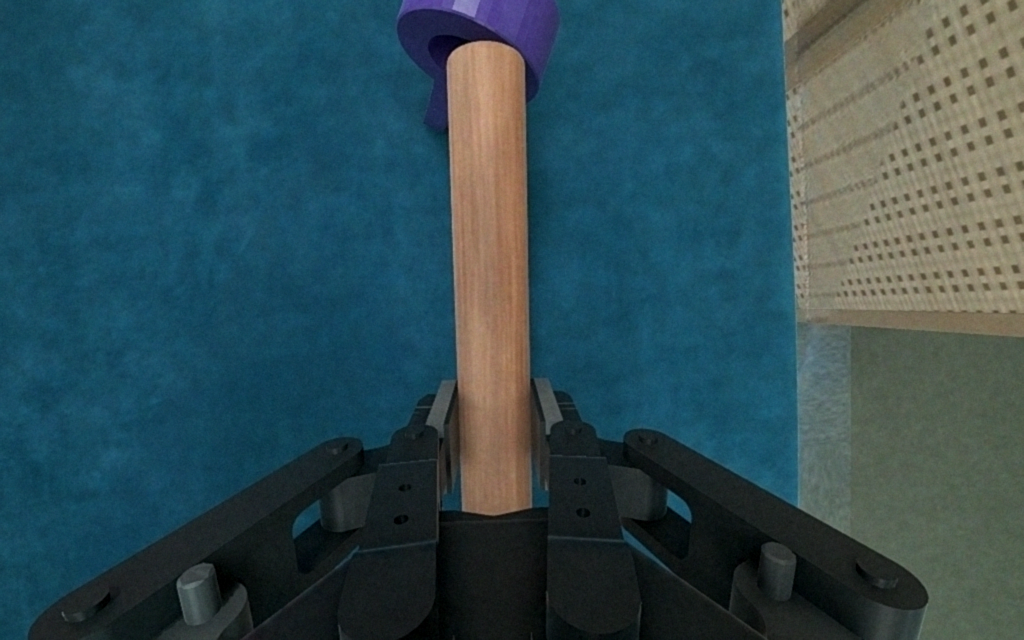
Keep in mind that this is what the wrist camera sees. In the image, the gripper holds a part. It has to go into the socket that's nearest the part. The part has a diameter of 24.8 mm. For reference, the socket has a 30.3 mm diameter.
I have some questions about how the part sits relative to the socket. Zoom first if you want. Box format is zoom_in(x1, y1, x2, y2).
zoom_in(220, 0, 670, 450)
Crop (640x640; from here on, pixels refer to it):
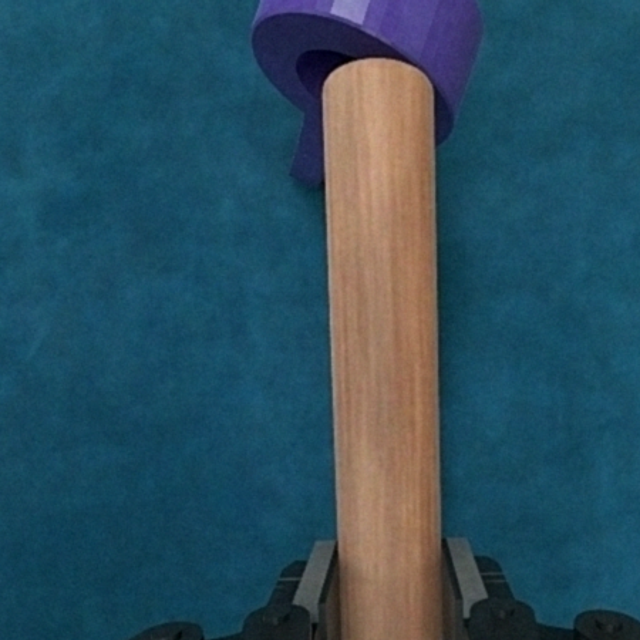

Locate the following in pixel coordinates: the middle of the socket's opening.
(353, 92)

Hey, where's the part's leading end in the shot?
(378, 83)

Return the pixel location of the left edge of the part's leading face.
(324, 77)

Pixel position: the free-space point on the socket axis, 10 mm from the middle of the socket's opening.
(340, 130)

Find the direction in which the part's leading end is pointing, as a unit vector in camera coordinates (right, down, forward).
[-0.02, -0.99, -0.10]

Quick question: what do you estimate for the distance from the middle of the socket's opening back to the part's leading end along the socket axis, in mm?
4.8 mm

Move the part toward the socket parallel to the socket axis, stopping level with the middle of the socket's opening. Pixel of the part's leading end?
(384, 62)

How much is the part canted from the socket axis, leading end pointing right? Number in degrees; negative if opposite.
-20.5

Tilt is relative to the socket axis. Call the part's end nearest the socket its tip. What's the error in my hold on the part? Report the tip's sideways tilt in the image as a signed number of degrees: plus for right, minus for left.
-20.5°

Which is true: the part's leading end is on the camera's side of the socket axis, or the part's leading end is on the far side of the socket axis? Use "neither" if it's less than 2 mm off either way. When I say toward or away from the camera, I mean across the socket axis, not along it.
Camera's side

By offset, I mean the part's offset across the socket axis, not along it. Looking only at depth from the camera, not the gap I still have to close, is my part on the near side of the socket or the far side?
It's on the near side.

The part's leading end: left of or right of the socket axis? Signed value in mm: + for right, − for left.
4.6

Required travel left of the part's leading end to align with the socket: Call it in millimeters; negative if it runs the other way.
4.6

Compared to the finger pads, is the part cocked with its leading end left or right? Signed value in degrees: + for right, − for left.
-0.2
